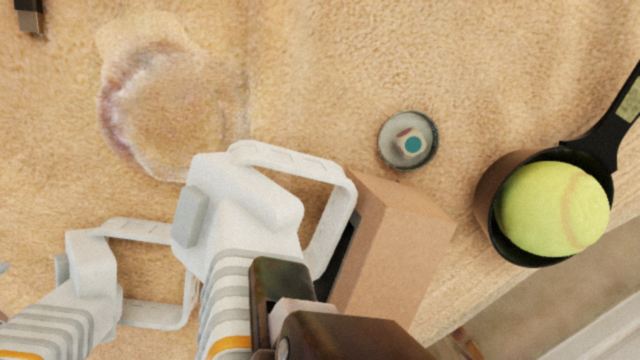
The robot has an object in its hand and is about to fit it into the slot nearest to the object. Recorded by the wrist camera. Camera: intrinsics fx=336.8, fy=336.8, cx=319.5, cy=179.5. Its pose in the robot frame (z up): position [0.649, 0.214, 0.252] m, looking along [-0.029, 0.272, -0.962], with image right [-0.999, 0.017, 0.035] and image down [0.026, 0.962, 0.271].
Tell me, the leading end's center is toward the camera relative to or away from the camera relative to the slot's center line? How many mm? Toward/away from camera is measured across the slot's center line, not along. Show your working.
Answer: Leading end at (333, 226), slot at (326, 271)
Gap along the axis ≈ 4.2 mm
Pushed straight in, it lands at (339, 227)
Its miss has a component of 5.0 px toward the camera
Scale that way ≈ 0.6 px/mm
Offset = 5.0 / 0.6 = 8.3 mm
Answer: Toward, 8.3 mm

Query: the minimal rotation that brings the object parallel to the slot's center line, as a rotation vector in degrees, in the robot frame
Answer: [2, 4, 0]

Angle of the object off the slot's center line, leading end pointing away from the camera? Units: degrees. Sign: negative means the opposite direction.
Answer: 4

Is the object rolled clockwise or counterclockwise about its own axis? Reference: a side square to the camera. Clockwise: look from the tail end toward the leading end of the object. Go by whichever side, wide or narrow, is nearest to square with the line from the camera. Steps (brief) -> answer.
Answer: Across its leading end, its midline runs from (317, 264) to (352, 185)
Square to the camera, that would run from (325, 275) to (342, 179)
So it's rolled about 30° clockwise
Answer: Clockwise

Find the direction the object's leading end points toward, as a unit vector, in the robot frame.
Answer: [-0.90, 0.33, -0.28]

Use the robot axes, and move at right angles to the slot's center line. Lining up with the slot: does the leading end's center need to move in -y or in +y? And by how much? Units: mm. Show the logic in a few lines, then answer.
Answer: Move down in the image ≈ 29.0 mm, along [0.22, 0.87, 0.44]
Move away from the camera ≈ 8.4 mm, along [0.32, 0.36, -0.88]
y: 29.0 × 0.87 + 8.4 × 0.36 = 28.3 mm
Answer: +y, 28.3 mm

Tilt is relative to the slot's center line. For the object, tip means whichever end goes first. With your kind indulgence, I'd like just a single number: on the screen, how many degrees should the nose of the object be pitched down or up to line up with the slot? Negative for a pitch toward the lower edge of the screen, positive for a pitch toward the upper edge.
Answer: -2°

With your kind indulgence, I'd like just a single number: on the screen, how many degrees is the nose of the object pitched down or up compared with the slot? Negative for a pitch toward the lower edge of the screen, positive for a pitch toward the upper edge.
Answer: +2°

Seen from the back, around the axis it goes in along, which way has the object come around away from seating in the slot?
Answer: Clockwise

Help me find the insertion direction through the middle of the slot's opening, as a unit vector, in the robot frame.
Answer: [-0.92, 0.33, -0.20]
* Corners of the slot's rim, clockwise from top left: (340, 208), (354, 228), (312, 337), (304, 307)
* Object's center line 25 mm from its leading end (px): (297, 219)
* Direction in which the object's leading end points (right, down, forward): [0.90, 0.22, 0.38]
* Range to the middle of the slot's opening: 22.7 cm
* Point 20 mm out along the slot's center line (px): (297, 266)
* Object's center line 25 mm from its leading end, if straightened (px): (297, 218)
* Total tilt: 5°
